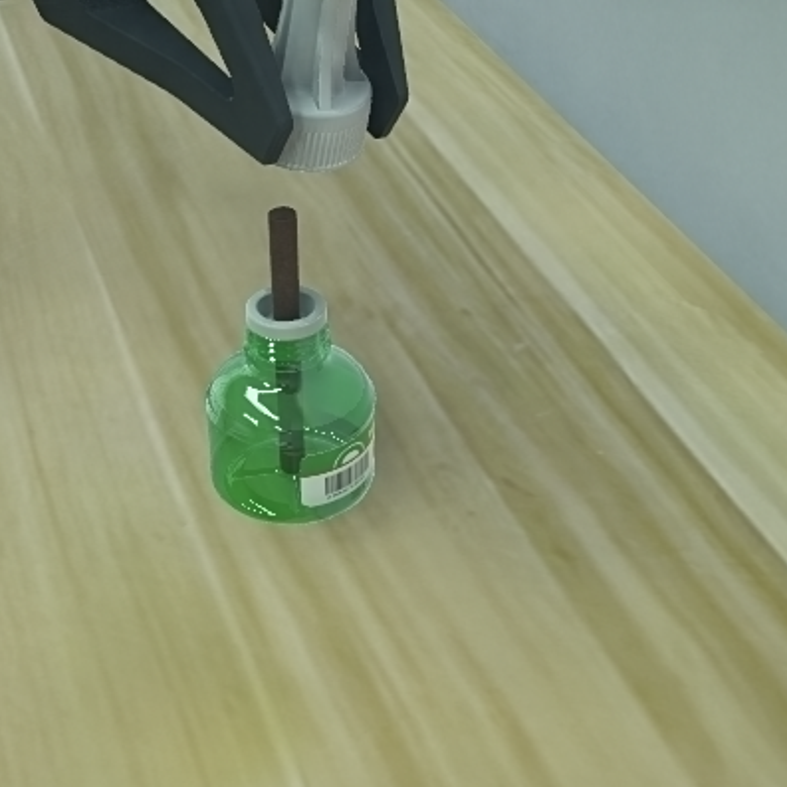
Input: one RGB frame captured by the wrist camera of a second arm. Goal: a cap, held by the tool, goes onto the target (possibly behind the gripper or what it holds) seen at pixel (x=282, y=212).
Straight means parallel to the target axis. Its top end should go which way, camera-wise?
Away from the camera.
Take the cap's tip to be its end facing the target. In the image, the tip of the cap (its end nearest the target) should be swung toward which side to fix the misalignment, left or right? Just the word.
right
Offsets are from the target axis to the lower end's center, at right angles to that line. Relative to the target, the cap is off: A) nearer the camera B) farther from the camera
A
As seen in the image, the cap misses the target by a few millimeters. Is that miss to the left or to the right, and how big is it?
To the right, 5.1 mm
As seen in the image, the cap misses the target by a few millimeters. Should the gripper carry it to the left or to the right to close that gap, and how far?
To the left, 5.1 mm
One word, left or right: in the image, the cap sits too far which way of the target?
right
